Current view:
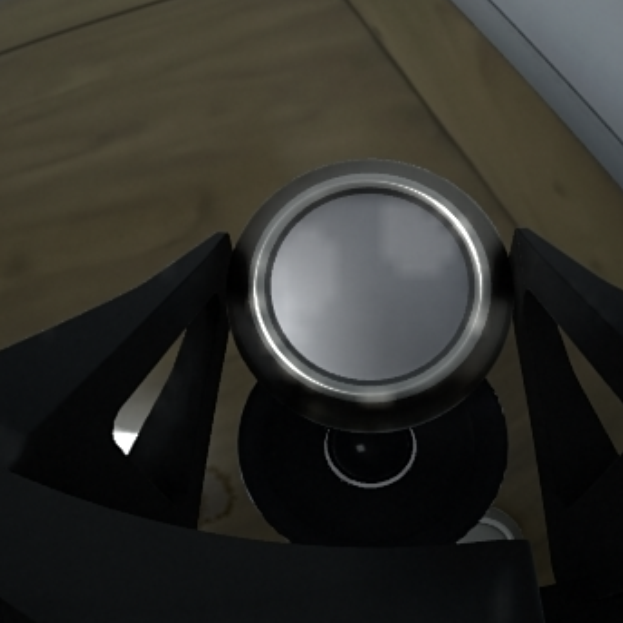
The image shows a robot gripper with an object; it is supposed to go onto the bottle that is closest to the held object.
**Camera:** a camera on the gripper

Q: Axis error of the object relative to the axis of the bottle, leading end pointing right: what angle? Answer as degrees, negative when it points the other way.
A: 3.8
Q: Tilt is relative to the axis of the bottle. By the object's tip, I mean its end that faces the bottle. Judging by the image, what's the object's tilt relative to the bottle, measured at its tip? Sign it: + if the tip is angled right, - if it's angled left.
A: 3.8°
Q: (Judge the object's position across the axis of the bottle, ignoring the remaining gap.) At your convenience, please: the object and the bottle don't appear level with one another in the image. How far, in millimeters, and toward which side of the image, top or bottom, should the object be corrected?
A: Toward the bottom, 34.7 mm
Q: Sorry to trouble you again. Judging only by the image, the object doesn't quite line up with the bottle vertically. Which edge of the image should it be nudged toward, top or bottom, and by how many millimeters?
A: Bottom, 34.7 mm
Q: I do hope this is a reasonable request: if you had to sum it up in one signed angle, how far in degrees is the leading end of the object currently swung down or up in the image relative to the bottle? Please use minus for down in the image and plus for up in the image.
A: +6.4°
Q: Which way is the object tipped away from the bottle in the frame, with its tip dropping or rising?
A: rising
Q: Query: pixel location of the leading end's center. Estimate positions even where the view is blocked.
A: (369,294)
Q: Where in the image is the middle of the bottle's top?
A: (375,445)
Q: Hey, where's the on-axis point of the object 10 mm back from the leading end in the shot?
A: (369,285)
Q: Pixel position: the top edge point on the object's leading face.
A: (371,168)
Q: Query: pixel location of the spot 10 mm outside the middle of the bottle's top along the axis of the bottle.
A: (379,445)
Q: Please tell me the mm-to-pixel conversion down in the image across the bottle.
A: 4.3
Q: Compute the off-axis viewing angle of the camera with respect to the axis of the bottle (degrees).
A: 4.2°
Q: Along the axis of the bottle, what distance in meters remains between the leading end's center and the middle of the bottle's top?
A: Can't tell exactly from nearly end-on: roughly 0.0010 to 0.0130 m. A side view would settle it.
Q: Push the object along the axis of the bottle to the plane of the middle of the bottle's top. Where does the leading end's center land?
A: (368,301)
